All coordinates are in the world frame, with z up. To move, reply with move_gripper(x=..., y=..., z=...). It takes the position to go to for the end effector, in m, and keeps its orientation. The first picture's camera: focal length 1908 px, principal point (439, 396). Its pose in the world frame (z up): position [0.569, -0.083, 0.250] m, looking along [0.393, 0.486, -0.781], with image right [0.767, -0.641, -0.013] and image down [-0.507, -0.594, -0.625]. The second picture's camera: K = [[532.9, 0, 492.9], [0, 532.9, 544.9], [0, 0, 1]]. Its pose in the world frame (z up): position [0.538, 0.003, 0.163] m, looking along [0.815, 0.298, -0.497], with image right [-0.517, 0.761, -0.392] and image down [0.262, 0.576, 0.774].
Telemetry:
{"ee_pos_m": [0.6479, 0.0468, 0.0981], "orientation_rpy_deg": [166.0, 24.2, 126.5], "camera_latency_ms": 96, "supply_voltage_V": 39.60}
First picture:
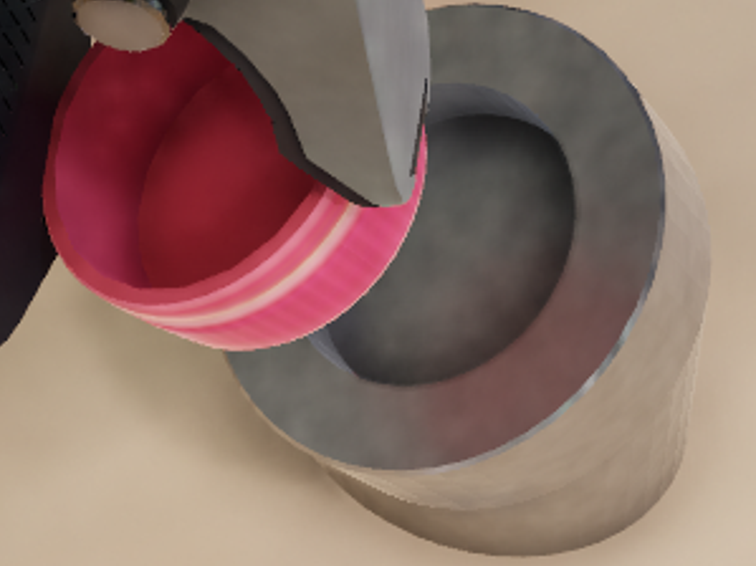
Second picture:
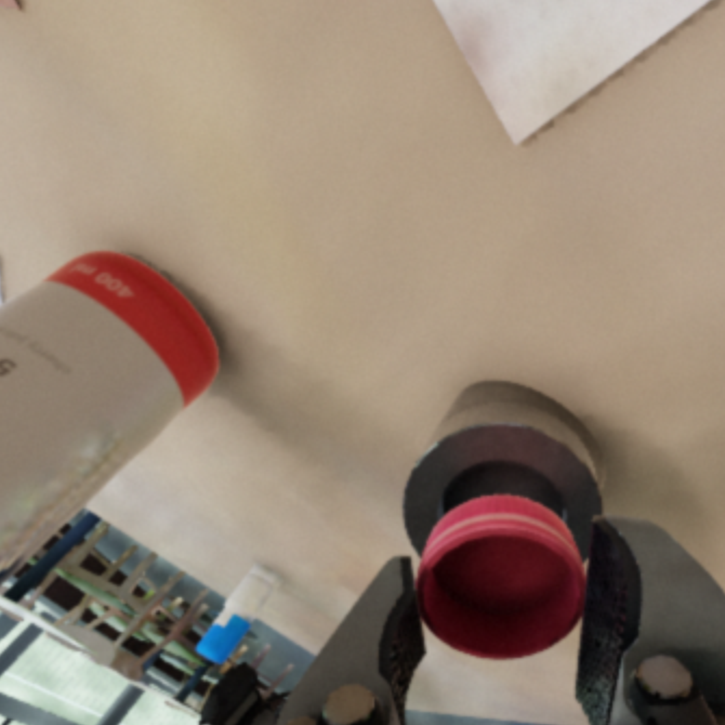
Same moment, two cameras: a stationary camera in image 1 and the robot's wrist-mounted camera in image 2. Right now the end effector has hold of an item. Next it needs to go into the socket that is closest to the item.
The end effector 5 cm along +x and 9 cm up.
move_gripper(x=0.6979, y=0.0468, z=0.1881)
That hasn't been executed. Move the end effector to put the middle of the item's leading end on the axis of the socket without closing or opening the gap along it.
move_gripper(x=0.6538, y=0.0507, z=0.1017)
